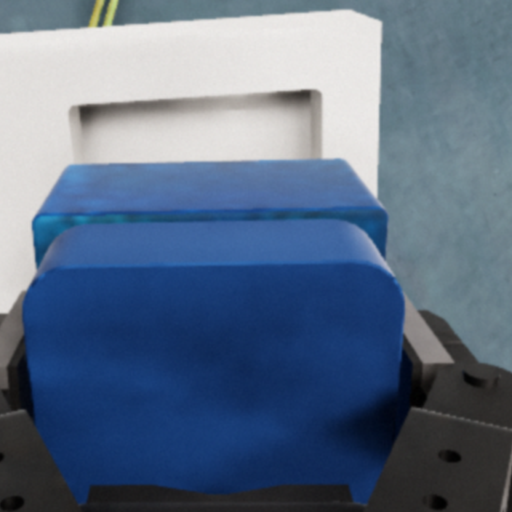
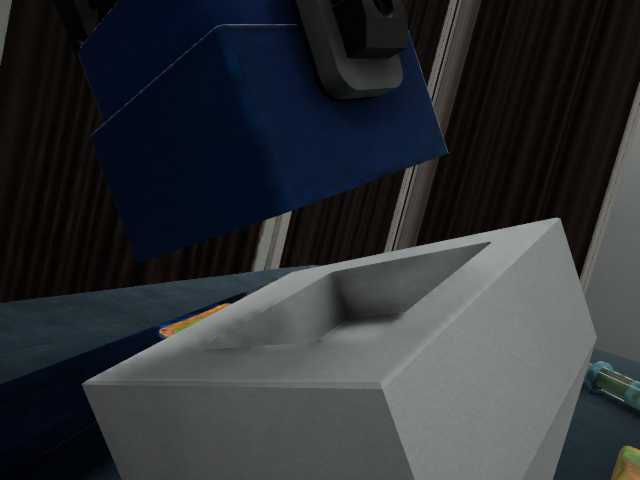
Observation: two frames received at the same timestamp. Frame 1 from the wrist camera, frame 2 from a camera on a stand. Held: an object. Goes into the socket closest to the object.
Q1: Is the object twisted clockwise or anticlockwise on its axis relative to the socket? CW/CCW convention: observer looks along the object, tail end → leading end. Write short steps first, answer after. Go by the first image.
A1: Across its leading end, its midline runs from (73, 295) to (343, 290)
Matched to the socket, that would run from (73, 300) to (343, 285)
So it's rolled about 2° clockwise
=> Clockwise

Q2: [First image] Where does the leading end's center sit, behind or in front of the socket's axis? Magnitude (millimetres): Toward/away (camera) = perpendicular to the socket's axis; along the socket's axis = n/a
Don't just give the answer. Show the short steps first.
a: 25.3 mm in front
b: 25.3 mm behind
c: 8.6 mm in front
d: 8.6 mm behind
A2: The first image: leading end at (207, 293), socket at (201, 217)
The second image: leading end at (292, 208), socket at (346, 294)
Let g be the gap along the axis, d the offset away from the first image's camera, and s the offset to the right in the first image
s ≈ 0.3 mm
In the first image it looks 17.6 mm out along the axis: 0.34 g + 0.94 d = 17.6
In the second image it looks 26.0 mm out along the axis: 0.98 g - 0.16 d - 0.14 s = 26.0
Solving: g = 28.0 mm, d = 8.6 mm
=> d

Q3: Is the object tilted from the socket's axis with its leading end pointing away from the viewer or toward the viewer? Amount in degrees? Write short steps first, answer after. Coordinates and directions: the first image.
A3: If it were straight, the object would be seen about 25° from end-on
It's seen about 24° from end-on
Its tail end leans 25 - 24 = 1° toward the viewer, so its leading end points away from the viewer
=> 1° away
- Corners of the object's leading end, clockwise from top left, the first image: (62, 164), (350, 158), (337, 407), (82, 411)
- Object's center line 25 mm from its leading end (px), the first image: (210, 344)
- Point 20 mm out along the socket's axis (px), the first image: (203, 245)
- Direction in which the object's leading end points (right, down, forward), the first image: [0.01, -0.34, 0.94]
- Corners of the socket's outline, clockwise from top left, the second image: (195, 350), (331, 271), (493, 240), (373, 338)
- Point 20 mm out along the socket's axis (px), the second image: (322, 228)
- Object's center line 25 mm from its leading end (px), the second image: (260, 117)
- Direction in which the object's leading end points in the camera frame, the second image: [0.33, 0.94, 0.08]
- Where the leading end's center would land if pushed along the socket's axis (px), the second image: (328, 306)
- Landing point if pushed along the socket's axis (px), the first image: (204, 247)

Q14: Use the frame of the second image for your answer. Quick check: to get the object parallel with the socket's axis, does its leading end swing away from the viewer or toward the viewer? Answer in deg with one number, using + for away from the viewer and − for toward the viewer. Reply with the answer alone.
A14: 1
